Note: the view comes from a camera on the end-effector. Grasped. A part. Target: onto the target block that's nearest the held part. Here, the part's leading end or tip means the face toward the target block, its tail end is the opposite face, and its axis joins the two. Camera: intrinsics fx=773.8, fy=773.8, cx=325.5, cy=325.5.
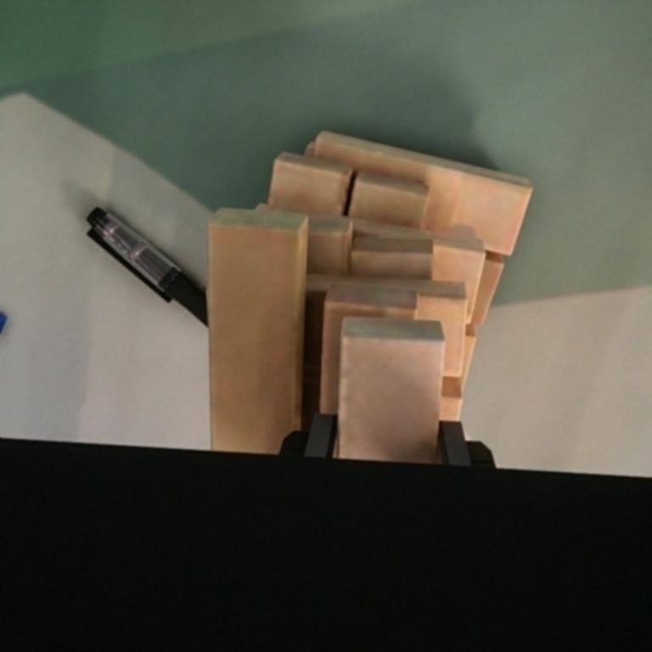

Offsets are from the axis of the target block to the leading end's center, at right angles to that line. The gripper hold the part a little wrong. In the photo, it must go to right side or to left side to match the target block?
Left side

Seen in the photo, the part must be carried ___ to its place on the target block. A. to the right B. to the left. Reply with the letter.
B

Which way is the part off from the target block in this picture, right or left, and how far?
Right, 6.9 mm

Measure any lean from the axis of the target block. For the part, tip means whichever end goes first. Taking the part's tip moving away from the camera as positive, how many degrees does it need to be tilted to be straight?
-4°

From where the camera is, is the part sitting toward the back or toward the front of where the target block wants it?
front

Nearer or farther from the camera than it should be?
nearer

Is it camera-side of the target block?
Yes.

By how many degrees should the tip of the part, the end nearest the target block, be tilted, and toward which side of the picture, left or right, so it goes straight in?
3° to the right
